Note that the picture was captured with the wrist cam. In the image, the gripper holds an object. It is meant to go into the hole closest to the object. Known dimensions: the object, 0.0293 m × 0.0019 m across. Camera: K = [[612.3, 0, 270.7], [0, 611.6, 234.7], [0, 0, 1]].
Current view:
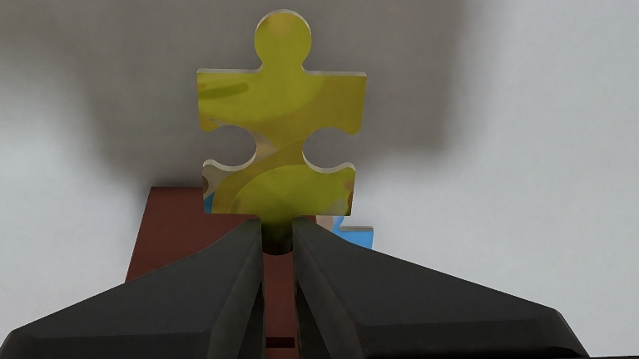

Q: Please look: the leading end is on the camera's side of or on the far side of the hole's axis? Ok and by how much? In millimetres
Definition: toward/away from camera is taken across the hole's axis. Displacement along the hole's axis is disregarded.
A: far side, 6.9 mm

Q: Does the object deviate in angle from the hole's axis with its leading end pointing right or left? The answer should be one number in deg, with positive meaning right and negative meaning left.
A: 0

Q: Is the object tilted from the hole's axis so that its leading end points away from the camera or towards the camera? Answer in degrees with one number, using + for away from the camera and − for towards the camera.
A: -1

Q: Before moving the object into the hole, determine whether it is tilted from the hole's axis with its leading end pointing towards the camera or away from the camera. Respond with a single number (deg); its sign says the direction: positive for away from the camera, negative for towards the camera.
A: -1

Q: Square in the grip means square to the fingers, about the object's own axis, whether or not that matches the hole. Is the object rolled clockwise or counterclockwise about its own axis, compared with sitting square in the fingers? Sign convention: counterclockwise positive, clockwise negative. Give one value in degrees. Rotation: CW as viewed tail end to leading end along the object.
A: -1
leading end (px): (276, 252)
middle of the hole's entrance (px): (226, 342)
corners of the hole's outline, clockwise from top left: (157, 336), (294, 337), (295, 348), (155, 347)
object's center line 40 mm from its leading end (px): (281, 69)
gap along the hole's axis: 19.7 mm
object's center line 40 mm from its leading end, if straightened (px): (280, 71)
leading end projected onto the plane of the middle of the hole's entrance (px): (274, 319)
